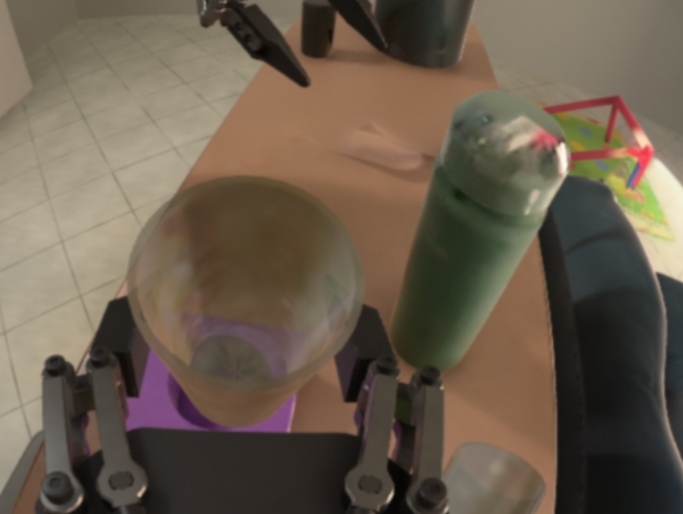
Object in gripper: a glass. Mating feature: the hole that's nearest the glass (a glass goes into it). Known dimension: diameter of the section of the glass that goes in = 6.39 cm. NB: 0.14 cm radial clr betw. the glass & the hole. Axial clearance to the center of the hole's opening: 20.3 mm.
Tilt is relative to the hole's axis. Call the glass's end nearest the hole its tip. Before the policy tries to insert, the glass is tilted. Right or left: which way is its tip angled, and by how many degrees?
Left, 2 degrees
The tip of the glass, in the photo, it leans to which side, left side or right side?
left
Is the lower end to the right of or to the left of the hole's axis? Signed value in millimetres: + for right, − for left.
11.5
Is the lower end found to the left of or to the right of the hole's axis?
right
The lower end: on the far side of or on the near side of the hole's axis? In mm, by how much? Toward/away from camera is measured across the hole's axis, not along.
near side, 8.8 mm
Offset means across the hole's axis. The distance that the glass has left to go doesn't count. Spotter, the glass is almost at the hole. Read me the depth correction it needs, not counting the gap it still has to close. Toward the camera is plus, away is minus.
-8.8 mm
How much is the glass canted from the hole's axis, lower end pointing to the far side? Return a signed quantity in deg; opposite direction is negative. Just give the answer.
14
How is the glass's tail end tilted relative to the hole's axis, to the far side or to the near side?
near side
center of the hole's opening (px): (219, 380)
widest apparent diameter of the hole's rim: 105 px
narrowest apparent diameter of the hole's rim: 94 px
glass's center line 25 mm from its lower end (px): (238, 364)
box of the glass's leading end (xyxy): [185, 325, 290, 427]
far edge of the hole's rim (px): (212, 335)
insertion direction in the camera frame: [0.03, 0.56, 0.83]
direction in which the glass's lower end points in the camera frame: [-0.05, 0.36, 0.93]
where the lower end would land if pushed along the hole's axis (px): (239, 389)
